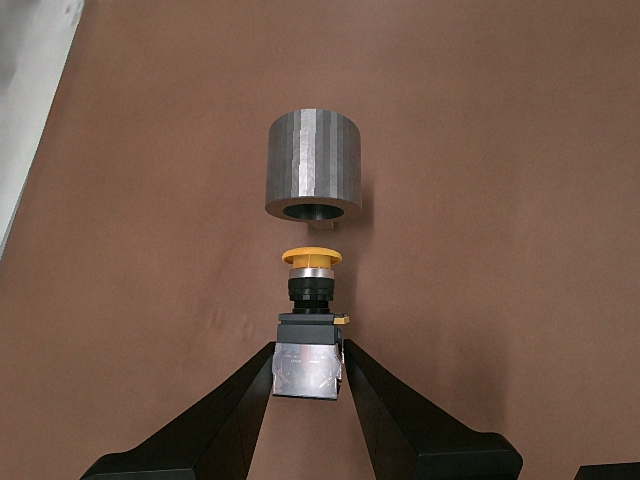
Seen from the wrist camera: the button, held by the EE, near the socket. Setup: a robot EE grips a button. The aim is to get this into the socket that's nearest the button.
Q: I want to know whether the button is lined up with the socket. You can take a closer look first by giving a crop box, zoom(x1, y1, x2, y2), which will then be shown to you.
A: zoom(90, 160, 410, 480)
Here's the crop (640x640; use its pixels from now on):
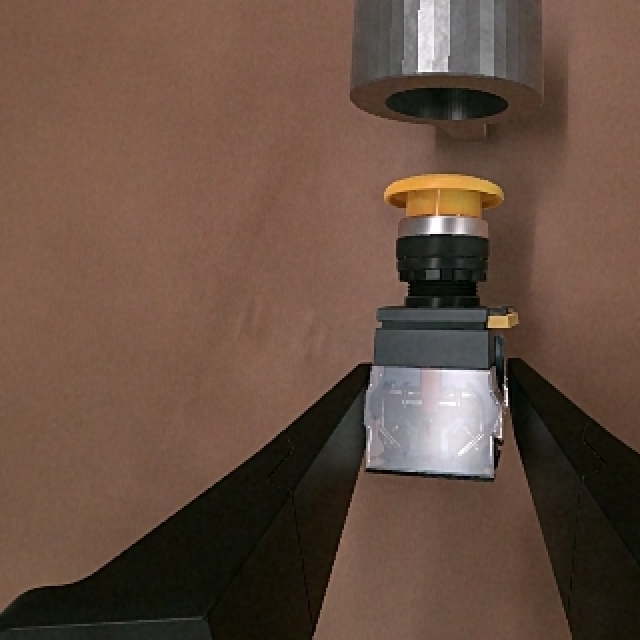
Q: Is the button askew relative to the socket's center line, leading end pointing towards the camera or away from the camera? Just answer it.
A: Away
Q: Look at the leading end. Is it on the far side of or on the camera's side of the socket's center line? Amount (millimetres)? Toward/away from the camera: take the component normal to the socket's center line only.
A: Unclear from this view: somewhere between 4.0 mm to the camera's side and 7.0 mm to the far side. I'd look again from closer, or from another side.
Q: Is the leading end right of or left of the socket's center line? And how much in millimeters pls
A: Left, 0.4 mm
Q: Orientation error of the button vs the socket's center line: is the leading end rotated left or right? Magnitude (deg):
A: 0 degrees
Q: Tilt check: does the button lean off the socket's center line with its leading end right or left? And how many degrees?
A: 0 degrees
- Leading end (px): [444, 183]
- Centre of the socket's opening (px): [446, 105]
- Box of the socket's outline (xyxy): [385, 87, 508, 119]
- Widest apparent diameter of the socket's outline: 123 px
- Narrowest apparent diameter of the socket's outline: 33 px
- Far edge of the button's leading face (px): [444, 195]
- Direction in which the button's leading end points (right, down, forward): [0.00, -0.95, 0.31]
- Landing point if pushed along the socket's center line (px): [445, 106]
